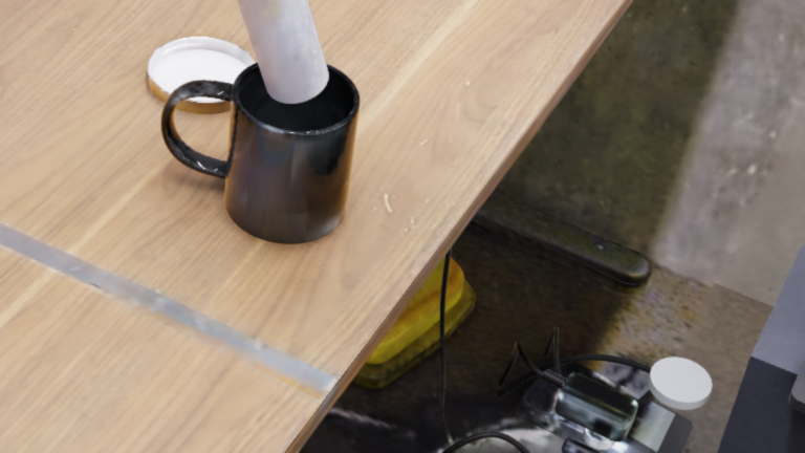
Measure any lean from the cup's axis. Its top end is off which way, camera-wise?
Toward the camera.
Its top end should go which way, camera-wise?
Away from the camera.
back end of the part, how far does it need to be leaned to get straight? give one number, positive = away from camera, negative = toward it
+9°
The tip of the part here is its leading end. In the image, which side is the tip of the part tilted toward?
Right
